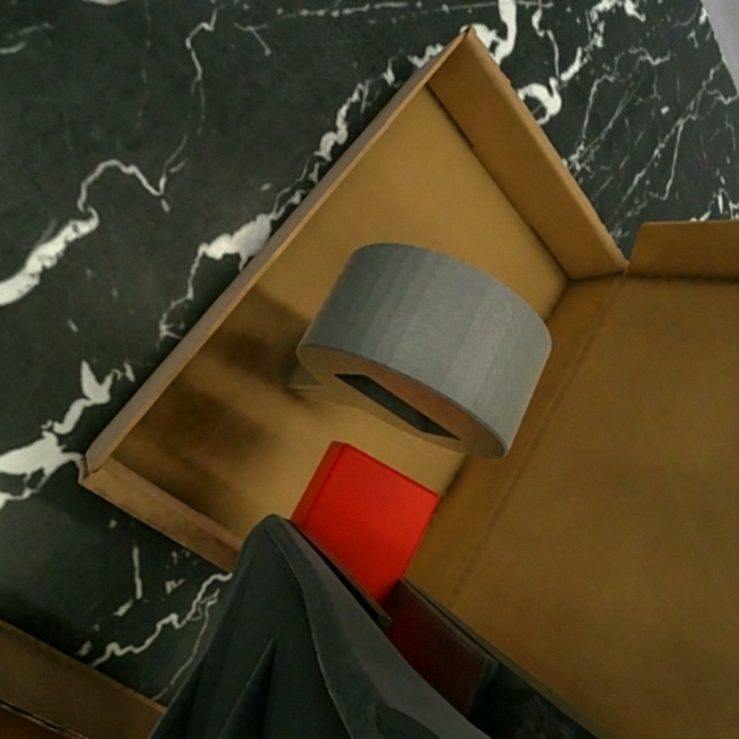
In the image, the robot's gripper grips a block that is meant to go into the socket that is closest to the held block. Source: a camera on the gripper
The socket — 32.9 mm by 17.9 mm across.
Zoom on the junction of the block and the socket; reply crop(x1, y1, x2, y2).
crop(230, 360, 540, 670)
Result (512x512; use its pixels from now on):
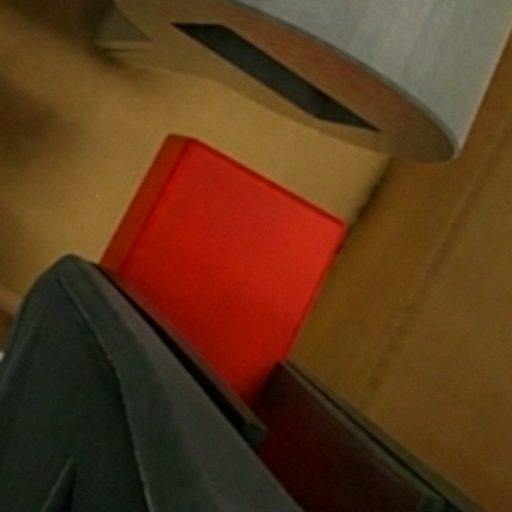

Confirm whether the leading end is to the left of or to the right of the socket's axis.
right

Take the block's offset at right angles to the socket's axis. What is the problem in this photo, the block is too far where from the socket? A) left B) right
B

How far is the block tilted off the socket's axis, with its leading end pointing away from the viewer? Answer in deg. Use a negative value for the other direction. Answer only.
-1

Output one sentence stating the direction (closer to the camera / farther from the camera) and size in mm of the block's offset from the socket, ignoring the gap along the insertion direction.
The block is 6.4 mm farther from the camera.

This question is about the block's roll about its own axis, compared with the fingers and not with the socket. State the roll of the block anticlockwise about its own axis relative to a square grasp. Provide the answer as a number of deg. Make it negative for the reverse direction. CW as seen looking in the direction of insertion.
+12

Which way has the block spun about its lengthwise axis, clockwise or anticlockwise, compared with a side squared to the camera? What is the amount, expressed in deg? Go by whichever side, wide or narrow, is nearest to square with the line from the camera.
clockwise, 21°

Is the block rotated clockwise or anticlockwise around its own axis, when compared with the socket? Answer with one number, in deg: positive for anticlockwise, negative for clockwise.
+12
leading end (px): (257, 176)
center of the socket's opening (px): (275, 77)
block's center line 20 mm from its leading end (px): (197, 295)
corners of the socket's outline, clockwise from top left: (167, 22), (223, 24), (384, 133), (316, 119)
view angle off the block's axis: 86°
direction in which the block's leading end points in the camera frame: [0.46, -0.86, 0.23]
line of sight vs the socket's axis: 78°
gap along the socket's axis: 14.1 mm
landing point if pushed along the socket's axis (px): (295, 96)
